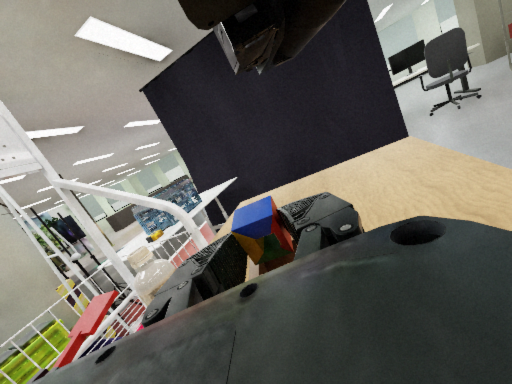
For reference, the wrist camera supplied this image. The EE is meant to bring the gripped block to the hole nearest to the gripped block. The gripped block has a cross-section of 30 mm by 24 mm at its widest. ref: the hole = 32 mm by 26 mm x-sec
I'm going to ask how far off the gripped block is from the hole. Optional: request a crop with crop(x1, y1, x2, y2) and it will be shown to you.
crop(220, 210, 320, 310)
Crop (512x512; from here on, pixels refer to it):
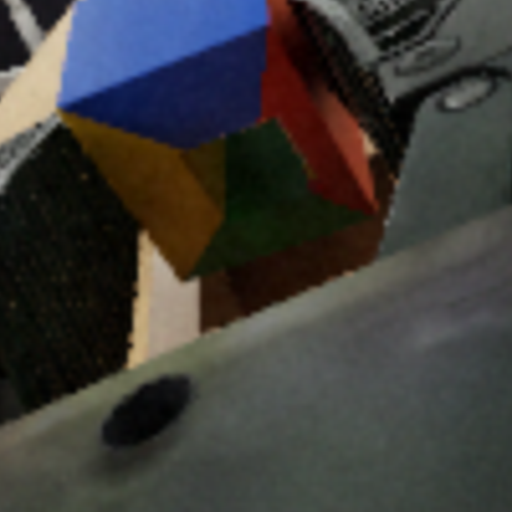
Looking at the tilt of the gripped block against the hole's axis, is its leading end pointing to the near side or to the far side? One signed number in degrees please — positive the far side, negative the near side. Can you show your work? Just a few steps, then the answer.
If it were straight, the gripped block would be seen about 62° from end-on
It's seen about 49° from end-on
Its upper end leans 62 - 49 = 13° to the near side, so its leading end points to the far side
Answer: 13
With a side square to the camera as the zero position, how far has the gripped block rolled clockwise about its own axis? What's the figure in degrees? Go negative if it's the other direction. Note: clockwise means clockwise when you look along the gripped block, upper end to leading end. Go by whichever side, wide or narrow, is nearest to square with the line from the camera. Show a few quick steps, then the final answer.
Across its leading end, its midline runs from x=182, y=222 to x=366, y=156
Square to the camera, that would run from x=186, y=245 to x=357, y=135
So it's rolled about 19° clockwise
Answer: 19
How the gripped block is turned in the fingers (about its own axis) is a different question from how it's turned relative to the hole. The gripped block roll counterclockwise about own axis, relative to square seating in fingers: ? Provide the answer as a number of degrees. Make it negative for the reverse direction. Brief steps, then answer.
Across its leading end, its midline runs from x=182, y=222 to x=366, y=156
Square in the fingers, that would run from x=182, y=233 to x=364, y=147
So it's rolled about 8° clockwise
Answer: -8
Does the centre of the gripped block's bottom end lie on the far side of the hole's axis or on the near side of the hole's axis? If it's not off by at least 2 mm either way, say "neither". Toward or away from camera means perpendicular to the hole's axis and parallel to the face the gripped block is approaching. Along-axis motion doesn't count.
far side
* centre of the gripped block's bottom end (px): x=272, y=190
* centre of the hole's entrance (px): x=296, y=236
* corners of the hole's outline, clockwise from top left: x=198, y=229, x=383, y=149, x=415, y=244, x=197, y=335
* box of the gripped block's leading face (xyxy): [181, 103, 379, 286]
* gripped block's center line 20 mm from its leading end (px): x=213, y=95
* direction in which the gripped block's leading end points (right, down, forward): [0.45, 0.78, 0.44]
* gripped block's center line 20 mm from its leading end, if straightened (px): x=213, y=78
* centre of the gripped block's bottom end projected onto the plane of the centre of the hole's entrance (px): x=289, y=221
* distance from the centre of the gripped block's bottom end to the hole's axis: 4.6 mm
